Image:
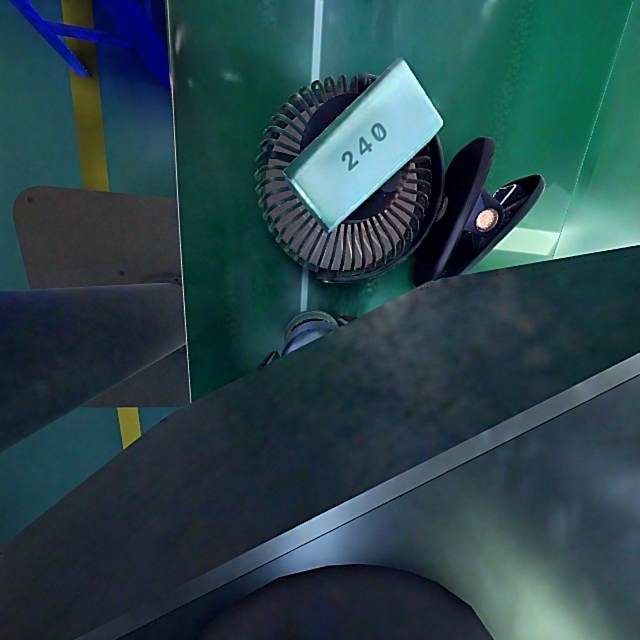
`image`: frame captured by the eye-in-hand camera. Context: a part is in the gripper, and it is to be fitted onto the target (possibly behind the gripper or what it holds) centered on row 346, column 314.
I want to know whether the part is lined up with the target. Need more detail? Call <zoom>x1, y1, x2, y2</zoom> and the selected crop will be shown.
<zoom>260, 270, 380, 390</zoom>
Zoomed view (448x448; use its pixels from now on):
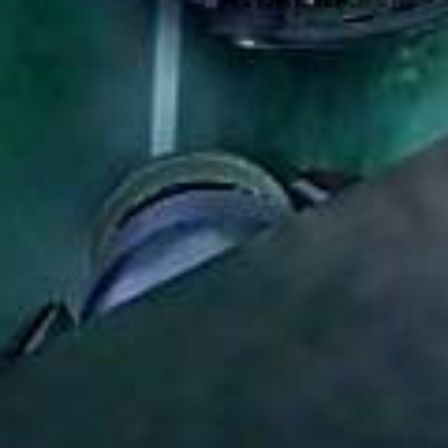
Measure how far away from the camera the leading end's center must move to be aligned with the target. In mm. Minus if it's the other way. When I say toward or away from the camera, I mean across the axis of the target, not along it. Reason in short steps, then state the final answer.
Leading end at (213, 314), target at (204, 283)
Gap along the axis ≈ 18.0 mm
Pushed straight on, it lands at (207, 287)
Its miss has a component of 4.6 px away from the camera
Scale that way ≈ 3.6 px/mm
Offset = 4.6 / 3.6 = 1.3 mm
Answer: -1.3
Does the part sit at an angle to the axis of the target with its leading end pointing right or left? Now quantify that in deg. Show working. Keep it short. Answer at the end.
Leading end at (213, 314)
10 mm back along its center line: (217, 333)
If it were straight, that would be at (216, 331)
The difference has a component of 1.0 px right
At about 4.44 px/mm, that's 1.0 / 4.44 = 0.2 mm
Its tail end leans asin(0.2 / 10) = 1° that way, so its leading end points left
Answer: 1° left
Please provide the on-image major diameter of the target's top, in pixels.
223
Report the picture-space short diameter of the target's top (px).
209
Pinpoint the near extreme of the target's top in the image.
(182, 176)
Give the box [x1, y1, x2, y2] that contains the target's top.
[91, 174, 314, 386]
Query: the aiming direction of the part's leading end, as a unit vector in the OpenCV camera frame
[-0.13, -0.26, 0.96]
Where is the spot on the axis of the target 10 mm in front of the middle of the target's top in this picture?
(207, 297)
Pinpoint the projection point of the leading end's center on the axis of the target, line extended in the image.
(209, 309)
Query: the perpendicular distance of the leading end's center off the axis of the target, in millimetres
1.4
